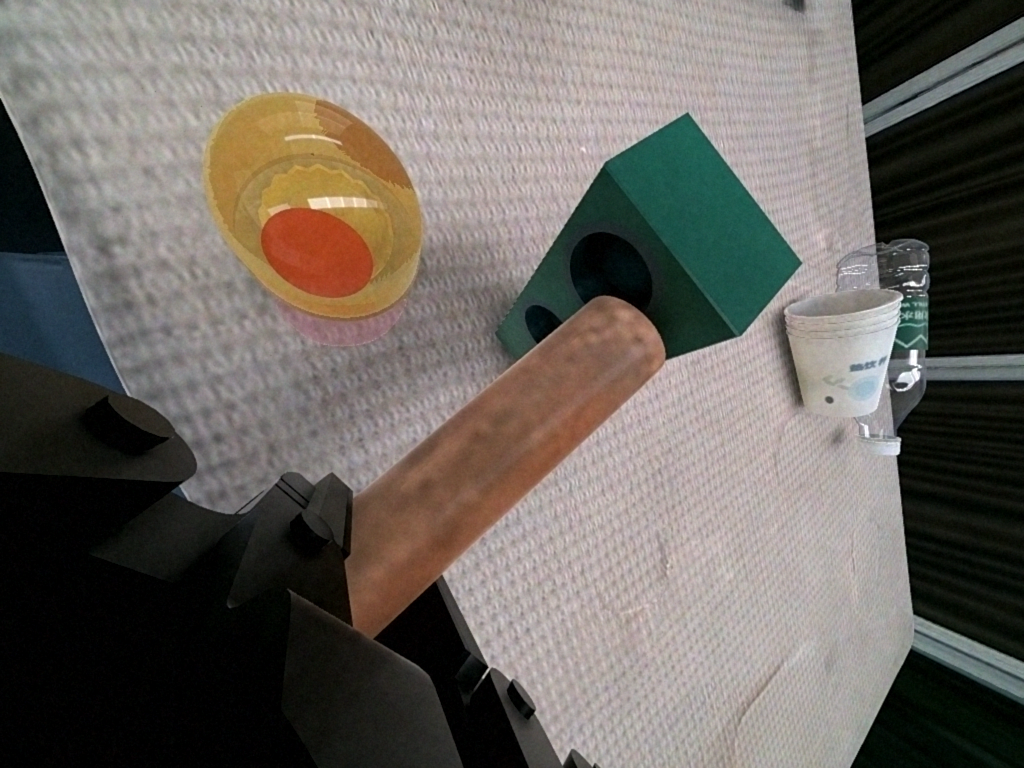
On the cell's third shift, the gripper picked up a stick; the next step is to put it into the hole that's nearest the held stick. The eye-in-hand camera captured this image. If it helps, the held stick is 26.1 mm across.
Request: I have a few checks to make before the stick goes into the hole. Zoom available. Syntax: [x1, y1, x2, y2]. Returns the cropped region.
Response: [280, 40, 870, 630]
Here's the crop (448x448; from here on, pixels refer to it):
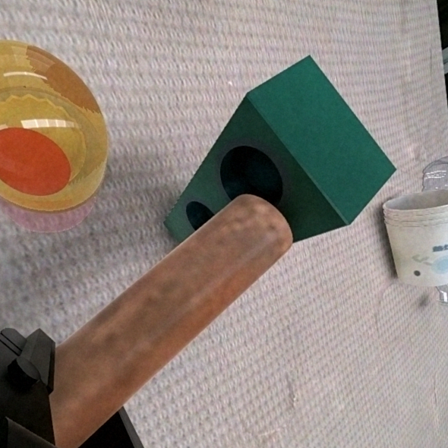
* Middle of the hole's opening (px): (248, 183)
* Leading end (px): (261, 224)
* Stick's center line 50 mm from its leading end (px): (153, 319)
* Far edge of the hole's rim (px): (231, 200)
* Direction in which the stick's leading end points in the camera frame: [0.75, -0.64, 0.16]
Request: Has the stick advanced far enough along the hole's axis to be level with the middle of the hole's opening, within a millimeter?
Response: No
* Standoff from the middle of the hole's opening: 9 mm
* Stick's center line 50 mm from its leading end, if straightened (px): (156, 322)
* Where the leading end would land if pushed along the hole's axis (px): (276, 210)
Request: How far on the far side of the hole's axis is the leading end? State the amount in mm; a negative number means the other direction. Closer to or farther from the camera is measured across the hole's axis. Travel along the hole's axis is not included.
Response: -1
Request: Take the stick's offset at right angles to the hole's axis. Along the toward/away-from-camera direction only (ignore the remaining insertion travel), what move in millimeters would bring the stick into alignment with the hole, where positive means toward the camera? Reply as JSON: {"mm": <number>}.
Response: {"mm": -1}
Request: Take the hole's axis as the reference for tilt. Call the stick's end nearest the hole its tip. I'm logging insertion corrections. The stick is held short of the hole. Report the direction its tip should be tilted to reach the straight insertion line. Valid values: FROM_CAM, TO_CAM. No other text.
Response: FROM_CAM
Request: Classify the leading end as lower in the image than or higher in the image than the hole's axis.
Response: Lower
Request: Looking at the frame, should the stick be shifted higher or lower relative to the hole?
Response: Higher
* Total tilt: 9°
